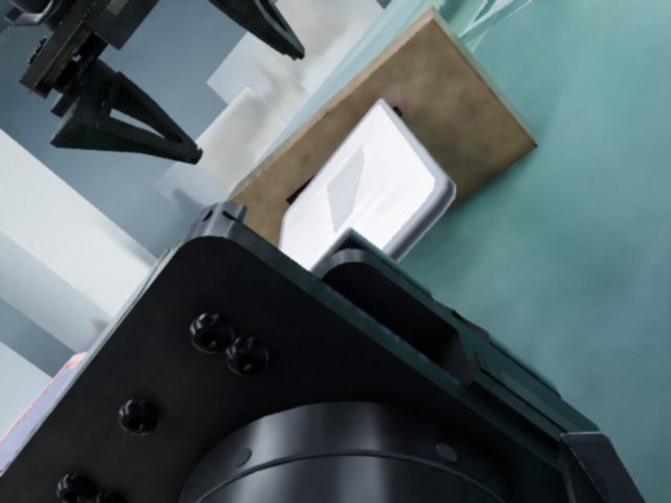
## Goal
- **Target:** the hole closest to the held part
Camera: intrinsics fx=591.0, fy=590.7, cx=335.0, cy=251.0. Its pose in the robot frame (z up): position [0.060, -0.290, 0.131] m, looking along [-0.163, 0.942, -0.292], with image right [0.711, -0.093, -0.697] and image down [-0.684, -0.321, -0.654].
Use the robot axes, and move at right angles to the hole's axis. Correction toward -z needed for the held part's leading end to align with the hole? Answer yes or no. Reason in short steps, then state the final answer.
Move to the right ≈ 4.0 mm, along [0.45, -0.15, -0.88]
Move further from the camera ≈ 2.1 mm, along [-0.84, 0.27, -0.47]
z: 4.0 × -0.88 + 2.1 × -0.47 = -4.5 mm
Answer: Yes
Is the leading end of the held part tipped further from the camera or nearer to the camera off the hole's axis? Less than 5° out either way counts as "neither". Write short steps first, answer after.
If it were straight, the held part would be seen about 24° from end-on
It's seen about 13° from end-on
Its back end leans 24 - 13 = 11° nearer to the camera, so its leading end points further from the camera
Answer: Further
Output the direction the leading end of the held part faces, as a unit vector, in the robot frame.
[0.08, 1.00, 0.00]
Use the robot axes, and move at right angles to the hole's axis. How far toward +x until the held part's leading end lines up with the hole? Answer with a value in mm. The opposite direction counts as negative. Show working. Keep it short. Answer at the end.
Move to the right ≈ 4.0 mm, along [0.45, -0.15, -0.88]
Move further from the camera ≈ 2.1 mm, along [-0.84, 0.27, -0.47]
x: 4.0 × 0.45 + 2.1 × -0.84 = 0.0 mm
Answer: 0.0
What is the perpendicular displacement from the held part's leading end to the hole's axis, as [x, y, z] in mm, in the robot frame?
[0.0, 0.0, -4.6]
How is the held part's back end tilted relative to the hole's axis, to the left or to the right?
Right
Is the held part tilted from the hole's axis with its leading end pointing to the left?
Yes
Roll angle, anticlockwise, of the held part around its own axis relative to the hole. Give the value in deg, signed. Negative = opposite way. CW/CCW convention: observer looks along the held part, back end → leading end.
+7
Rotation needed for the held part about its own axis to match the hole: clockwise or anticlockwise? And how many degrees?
Clockwise, 7°
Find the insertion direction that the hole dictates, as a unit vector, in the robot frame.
[0.31, 0.95, 0.00]
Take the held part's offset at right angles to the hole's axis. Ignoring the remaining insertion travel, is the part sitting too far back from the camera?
No.
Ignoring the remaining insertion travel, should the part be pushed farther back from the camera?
Yes.
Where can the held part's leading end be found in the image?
(333, 159)
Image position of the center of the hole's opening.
(341, 159)
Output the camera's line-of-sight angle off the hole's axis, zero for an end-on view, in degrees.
24°
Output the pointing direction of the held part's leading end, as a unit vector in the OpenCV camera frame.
[-0.03, -0.37, 0.93]
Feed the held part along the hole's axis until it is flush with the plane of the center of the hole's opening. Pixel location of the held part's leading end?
(335, 154)
